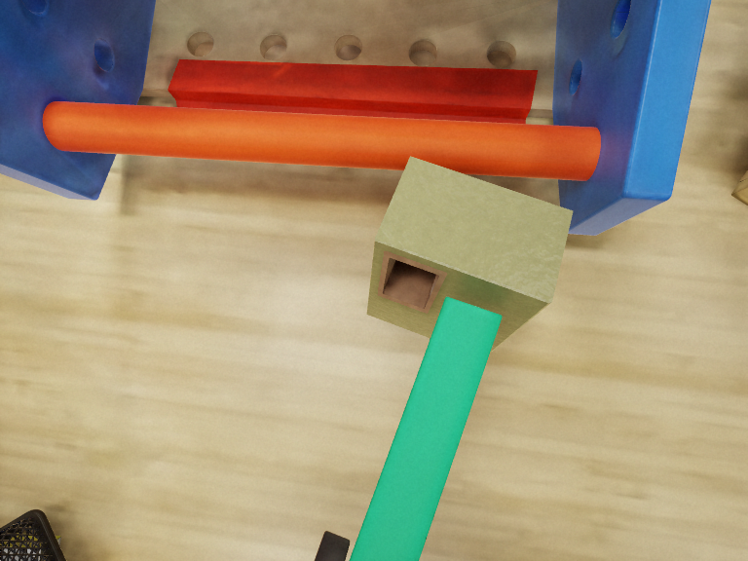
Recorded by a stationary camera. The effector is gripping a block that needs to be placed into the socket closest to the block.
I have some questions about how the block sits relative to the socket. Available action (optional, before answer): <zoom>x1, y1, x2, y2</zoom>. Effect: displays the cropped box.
<zoom>290, 80, 740, 530</zoom>
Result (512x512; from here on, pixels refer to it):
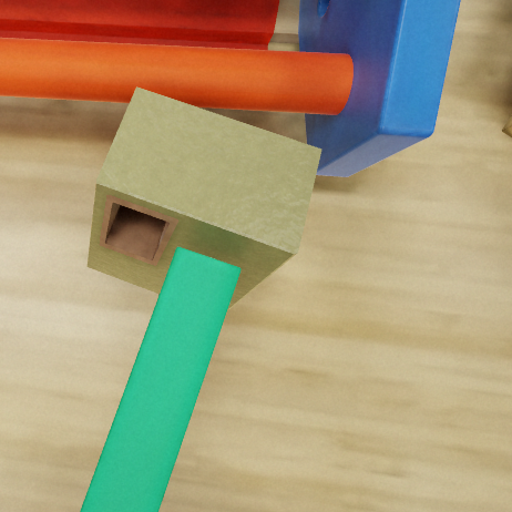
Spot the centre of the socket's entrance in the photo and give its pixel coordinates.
(134, 234)
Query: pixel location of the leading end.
(207, 266)
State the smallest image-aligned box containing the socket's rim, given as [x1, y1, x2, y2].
[104, 201, 170, 260]
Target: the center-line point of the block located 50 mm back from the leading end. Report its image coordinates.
(136, 466)
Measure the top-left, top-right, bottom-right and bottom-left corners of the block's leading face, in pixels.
(176, 245), (242, 267), (233, 284), (180, 265)
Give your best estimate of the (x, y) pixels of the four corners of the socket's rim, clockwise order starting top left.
(112, 201), (170, 222), (152, 260), (104, 243)
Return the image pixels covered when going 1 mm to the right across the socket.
3.5
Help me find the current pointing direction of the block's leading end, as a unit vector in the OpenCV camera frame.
[0.36, -0.92, 0.15]
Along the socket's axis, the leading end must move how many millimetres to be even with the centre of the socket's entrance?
8 mm
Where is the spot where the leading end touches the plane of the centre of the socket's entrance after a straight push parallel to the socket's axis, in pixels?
(216, 237)
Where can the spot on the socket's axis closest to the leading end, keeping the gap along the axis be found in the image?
(124, 259)
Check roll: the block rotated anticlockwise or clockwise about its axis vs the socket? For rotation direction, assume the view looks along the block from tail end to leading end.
Anticlockwise
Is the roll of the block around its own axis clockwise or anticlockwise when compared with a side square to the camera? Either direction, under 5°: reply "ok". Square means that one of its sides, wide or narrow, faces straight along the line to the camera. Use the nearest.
ok
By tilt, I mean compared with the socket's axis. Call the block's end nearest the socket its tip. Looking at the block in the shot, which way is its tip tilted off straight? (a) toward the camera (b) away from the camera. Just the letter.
a
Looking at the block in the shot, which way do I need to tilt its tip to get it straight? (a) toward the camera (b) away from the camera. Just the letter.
b
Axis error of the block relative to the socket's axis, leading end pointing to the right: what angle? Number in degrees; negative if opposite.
1
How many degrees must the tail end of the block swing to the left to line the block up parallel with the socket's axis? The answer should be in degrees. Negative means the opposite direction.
-1
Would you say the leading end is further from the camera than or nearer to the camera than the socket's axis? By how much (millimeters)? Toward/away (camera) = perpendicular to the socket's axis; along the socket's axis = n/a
Nearer, 14 mm
